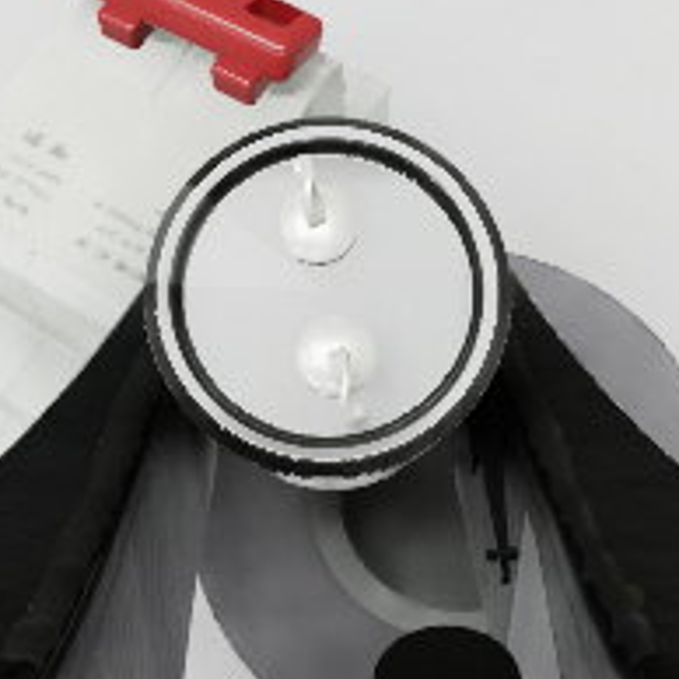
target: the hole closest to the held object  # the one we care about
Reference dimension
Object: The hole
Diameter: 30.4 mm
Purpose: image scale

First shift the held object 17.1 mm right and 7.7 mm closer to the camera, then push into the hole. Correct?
No. Swing the held object's top 2.3° left and 12.3° farther from the camera, pivoting on its leading end. Then make that move, and guide it straight in.
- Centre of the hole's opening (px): (461, 491)
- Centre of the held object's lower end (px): (332, 365)
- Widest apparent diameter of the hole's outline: 243 px
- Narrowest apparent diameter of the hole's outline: 233 px
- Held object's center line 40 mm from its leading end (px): (328, 299)
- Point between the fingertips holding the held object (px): (332, 343)
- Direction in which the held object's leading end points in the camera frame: [0.03, 0.29, 0.96]
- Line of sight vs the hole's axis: 14.6°

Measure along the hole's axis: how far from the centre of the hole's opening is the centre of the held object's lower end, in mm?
Hard to tell from nearly end-on: probably 8 to 23 mm. A side view would help.
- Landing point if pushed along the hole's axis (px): (334, 415)
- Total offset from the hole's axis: 18.7 mm
